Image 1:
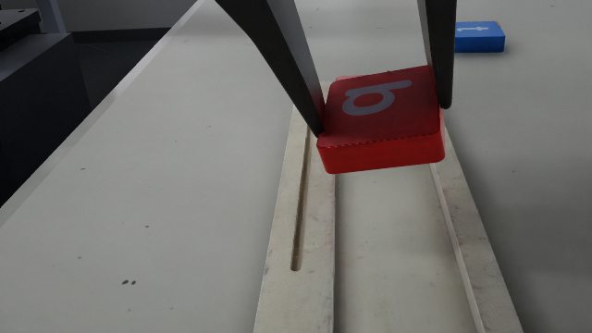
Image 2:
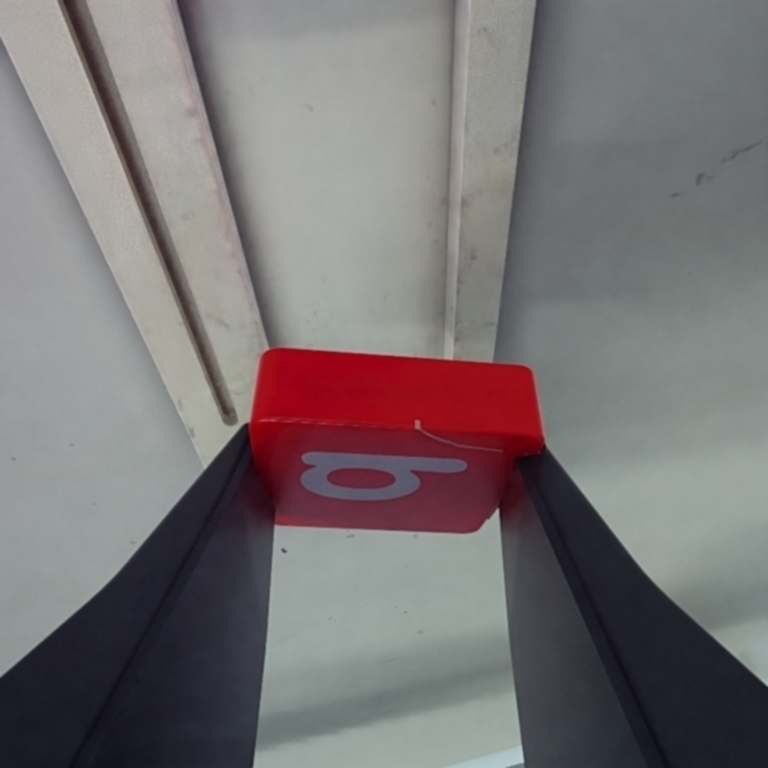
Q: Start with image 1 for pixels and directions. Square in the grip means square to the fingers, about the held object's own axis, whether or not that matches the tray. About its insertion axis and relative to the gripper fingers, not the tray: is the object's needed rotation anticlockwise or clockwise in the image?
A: anticlockwise
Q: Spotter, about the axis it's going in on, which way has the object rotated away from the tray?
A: Clockwise
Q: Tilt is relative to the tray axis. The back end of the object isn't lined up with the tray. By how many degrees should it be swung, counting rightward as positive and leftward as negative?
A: +12°
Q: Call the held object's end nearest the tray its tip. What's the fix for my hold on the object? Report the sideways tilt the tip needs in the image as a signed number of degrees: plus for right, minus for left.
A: -12°
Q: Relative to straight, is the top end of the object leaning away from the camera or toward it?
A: It leans 12 degrees toward the camera.
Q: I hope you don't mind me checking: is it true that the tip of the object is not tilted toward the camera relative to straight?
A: Yes
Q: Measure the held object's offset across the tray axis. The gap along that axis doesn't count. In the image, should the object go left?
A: No
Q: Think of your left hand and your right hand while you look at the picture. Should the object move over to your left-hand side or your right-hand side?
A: It should move over to the right-hand side.
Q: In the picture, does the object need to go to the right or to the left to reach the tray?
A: It needs to go to the right.
